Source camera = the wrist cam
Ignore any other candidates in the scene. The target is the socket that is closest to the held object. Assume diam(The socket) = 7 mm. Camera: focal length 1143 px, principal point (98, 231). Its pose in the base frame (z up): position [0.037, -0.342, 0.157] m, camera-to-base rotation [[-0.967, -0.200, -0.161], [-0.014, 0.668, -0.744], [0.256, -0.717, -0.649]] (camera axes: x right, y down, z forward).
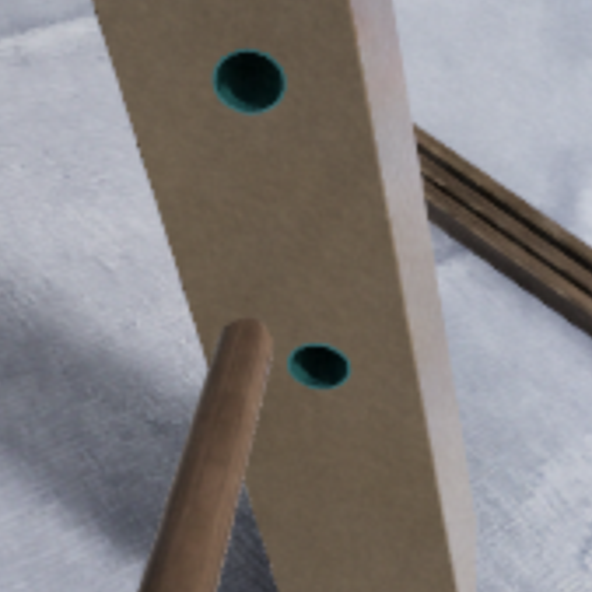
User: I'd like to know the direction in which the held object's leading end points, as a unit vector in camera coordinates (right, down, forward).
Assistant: [0.28, -0.55, 0.79]

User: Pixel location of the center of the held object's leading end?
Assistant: (248, 332)

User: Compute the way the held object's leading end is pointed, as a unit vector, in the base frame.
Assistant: [-0.28, -0.96, -0.05]

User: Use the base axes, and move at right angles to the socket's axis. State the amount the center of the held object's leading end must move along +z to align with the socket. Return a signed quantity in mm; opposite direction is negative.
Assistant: 1.3

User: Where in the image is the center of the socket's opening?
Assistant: (249, 82)

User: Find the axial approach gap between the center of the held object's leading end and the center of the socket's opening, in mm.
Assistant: 34.8

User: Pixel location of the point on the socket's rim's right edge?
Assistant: (282, 90)

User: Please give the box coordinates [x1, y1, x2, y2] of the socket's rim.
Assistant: [215, 52, 282, 111]

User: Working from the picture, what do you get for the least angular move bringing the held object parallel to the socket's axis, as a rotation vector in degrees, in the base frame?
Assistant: [-3, 1, 2]

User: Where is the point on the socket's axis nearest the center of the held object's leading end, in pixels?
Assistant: (185, 295)

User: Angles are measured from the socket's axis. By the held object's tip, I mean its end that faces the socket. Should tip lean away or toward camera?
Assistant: toward

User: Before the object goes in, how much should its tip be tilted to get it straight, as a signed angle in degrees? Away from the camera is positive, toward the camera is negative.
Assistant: -3°

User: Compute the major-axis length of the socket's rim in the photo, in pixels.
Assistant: 68

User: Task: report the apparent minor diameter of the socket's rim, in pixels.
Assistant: 58

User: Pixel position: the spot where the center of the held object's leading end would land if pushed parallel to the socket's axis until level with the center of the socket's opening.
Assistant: (298, 112)

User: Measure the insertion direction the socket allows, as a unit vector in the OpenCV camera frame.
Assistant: [0.25, -0.60, 0.76]

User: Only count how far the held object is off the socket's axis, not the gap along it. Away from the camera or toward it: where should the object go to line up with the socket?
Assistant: Toward it

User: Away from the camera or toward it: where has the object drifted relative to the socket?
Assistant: Away from it
